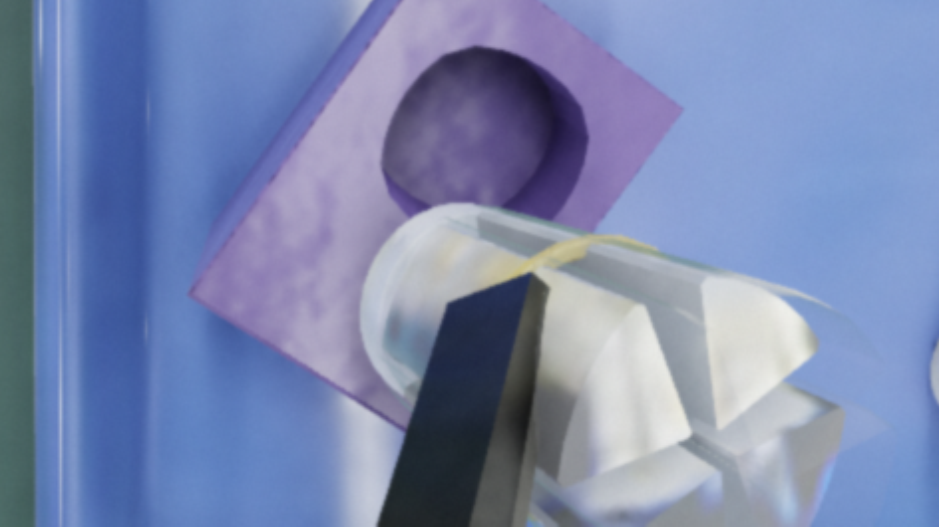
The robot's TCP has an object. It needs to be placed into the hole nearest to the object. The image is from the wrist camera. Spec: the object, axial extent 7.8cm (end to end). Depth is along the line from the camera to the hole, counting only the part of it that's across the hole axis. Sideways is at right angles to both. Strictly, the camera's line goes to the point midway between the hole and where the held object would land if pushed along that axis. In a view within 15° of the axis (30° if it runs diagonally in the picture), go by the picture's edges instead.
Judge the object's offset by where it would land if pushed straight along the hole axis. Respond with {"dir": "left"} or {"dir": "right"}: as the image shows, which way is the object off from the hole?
{"dir": "left"}
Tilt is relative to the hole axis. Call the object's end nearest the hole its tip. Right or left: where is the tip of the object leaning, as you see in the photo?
left
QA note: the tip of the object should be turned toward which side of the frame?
Right
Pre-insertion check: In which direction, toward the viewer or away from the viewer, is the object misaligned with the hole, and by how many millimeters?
Away from the viewer, 15.2 mm
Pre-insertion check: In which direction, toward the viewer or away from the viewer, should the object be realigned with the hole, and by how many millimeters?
Toward the viewer, 15.2 mm
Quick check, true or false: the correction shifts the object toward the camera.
True
